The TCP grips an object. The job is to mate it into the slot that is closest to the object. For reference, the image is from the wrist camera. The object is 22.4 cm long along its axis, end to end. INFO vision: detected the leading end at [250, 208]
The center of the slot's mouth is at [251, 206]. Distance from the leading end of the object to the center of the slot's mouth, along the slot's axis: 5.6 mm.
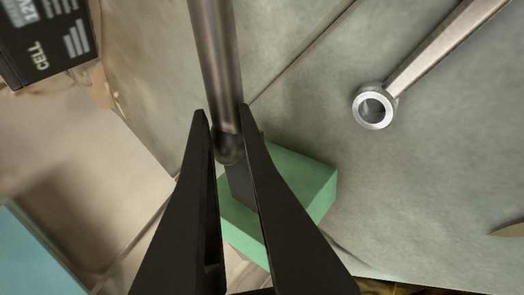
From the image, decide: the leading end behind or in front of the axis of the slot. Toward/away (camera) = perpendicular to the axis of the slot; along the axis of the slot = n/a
in front
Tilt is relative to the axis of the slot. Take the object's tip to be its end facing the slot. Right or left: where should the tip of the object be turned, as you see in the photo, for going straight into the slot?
right
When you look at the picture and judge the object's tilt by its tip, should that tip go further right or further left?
The tip should go further right.
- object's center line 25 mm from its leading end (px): [245, 178]
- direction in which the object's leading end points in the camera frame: [0.09, 0.78, 0.62]
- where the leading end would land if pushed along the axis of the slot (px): [252, 213]
